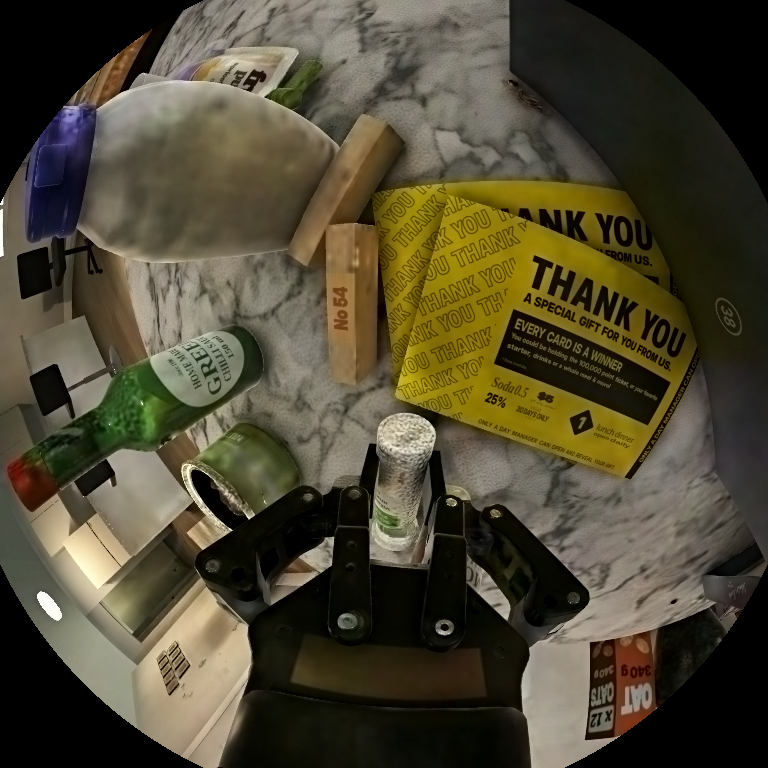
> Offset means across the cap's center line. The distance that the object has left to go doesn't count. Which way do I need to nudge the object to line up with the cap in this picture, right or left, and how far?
Right, 2.8 mm
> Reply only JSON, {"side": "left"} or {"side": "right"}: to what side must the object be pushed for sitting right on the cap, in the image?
{"side": "right"}
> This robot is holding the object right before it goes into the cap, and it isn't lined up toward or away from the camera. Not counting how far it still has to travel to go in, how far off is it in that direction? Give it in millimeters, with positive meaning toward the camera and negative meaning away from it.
-2.6 mm
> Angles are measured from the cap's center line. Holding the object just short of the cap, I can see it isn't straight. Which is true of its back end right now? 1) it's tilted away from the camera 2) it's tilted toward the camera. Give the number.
2
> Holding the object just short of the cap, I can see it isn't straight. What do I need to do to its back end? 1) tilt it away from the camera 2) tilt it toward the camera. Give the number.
1
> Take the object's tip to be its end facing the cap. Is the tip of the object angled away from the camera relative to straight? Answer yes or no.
yes
